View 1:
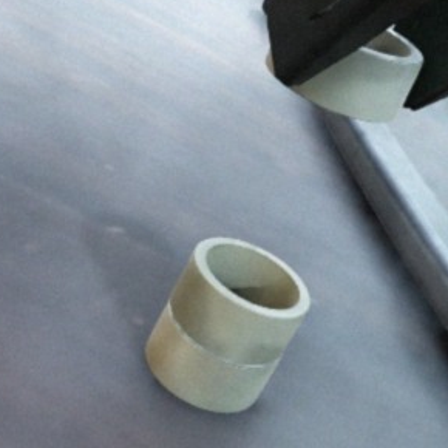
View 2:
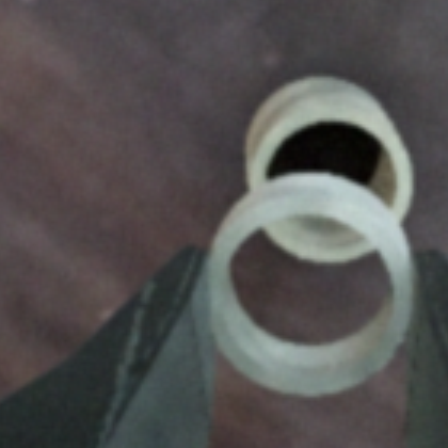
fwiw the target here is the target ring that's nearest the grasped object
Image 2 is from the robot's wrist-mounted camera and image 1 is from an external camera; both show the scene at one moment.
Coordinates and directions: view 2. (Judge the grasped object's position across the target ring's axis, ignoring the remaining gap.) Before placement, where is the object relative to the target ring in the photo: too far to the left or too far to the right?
It's too far to the left.

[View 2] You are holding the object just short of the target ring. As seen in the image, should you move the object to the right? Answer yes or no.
Yes

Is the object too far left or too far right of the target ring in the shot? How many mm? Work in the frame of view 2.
Left, 4 mm

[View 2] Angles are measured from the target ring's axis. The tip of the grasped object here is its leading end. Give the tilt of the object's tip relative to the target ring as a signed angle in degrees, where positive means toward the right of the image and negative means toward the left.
+4°

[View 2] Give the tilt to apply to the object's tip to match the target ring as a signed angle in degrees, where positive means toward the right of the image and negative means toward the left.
-4°

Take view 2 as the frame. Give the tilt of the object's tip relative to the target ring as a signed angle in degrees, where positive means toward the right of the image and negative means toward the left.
+4°

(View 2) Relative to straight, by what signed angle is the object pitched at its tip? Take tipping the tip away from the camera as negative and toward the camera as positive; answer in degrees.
-3°

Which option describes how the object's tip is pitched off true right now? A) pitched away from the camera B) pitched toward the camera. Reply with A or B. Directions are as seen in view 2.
A

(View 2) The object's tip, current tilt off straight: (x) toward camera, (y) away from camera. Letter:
y

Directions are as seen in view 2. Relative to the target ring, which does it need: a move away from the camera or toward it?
away
